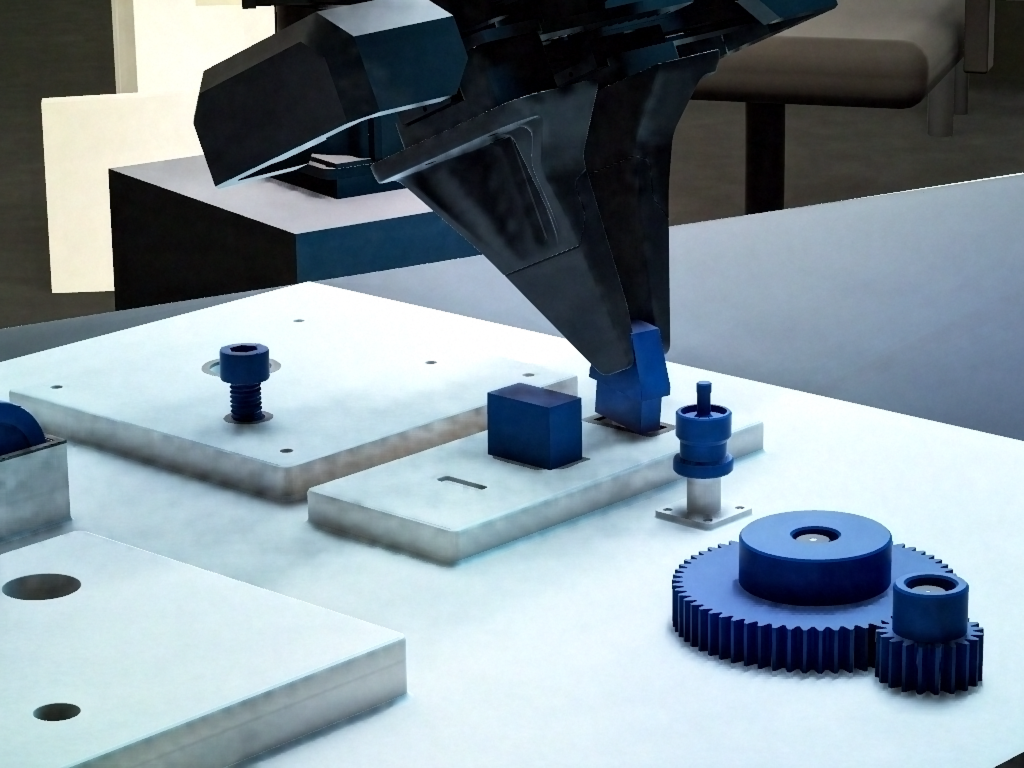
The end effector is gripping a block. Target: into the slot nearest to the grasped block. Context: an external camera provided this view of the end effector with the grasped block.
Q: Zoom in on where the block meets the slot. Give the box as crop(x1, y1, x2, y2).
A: crop(540, 310, 720, 490)
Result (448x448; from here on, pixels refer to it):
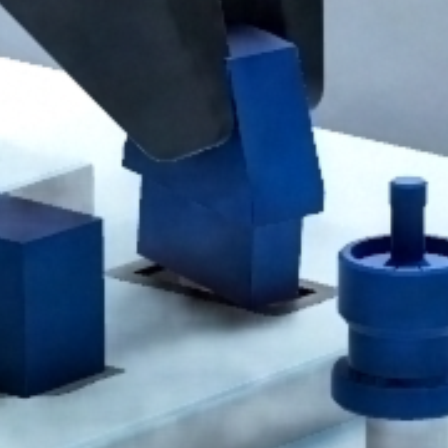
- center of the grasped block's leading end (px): (216, 275)
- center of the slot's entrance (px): (225, 282)
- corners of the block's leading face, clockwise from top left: (135, 254), (185, 242), (298, 298), (248, 310)
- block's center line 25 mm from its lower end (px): (230, 47)
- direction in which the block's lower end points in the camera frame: [-0.04, 0.94, 0.35]
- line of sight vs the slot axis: 73°
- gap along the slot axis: 1.4 mm
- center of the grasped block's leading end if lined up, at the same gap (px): (225, 269)
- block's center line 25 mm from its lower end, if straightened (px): (215, 41)
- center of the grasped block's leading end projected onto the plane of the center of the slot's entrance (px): (216, 288)

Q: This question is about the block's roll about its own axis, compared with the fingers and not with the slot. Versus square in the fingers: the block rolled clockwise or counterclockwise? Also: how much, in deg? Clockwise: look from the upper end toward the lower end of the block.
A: clockwise, 11°

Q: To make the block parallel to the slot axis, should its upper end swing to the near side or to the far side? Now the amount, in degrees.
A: far side, 4°

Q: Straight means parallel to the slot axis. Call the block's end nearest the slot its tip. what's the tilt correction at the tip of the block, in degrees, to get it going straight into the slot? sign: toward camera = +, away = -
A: +4°

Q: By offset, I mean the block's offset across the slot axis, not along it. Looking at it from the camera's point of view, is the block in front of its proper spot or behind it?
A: front

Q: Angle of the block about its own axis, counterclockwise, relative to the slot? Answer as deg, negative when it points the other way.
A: -11

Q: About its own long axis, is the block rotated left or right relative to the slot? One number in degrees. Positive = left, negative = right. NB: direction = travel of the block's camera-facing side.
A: +11
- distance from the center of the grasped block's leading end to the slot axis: 2.6 mm
